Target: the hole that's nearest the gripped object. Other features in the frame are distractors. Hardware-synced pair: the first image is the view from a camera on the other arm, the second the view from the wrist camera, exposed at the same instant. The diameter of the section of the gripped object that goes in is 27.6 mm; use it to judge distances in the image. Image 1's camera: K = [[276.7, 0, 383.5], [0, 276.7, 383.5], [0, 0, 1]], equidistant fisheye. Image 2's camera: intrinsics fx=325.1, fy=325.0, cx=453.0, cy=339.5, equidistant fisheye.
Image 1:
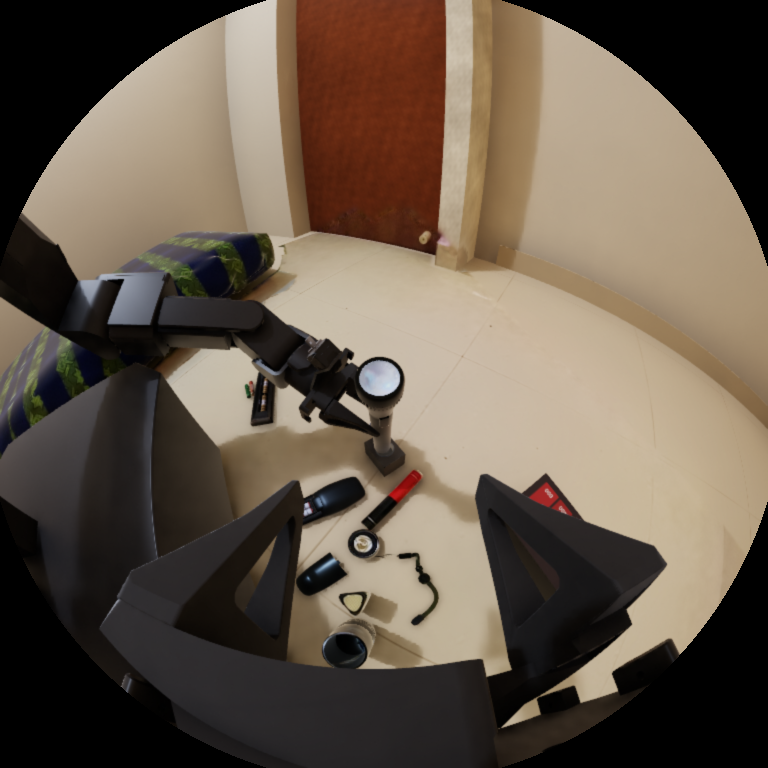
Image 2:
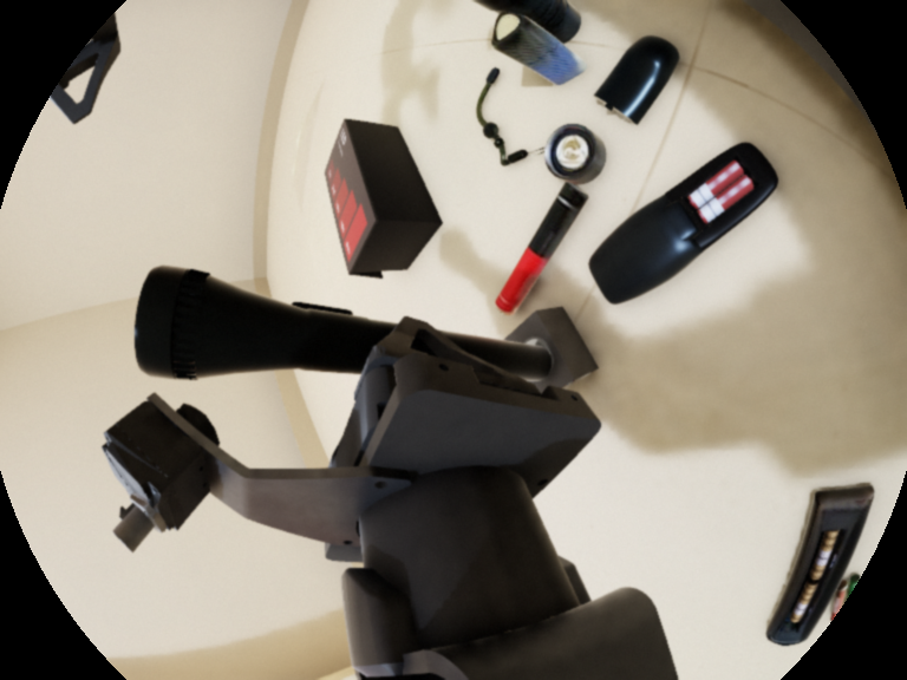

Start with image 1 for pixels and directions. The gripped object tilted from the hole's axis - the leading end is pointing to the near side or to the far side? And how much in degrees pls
15.3° to the far side

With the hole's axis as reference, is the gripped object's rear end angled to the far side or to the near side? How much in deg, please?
15.3° to the near side

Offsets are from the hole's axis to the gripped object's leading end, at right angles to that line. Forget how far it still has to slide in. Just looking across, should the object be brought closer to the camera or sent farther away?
closer

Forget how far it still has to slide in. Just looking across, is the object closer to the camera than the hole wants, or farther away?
farther away
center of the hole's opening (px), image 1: (384, 448)
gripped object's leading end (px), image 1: (382, 445)
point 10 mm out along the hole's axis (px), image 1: (384, 445)
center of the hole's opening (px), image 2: (536, 357)
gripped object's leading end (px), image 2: (537, 363)
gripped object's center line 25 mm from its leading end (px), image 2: (517, 361)
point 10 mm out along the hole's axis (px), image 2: (528, 360)
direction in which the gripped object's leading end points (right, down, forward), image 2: [0.78, 0.11, 0.62]
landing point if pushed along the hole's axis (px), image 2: (540, 362)
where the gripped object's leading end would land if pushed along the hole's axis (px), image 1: (382, 446)

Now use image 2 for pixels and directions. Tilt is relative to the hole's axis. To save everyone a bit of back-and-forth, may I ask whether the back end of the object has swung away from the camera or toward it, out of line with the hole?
Toward

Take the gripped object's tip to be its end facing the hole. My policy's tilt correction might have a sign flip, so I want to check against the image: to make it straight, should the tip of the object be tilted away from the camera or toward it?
The tip should be tilted toward the camera.
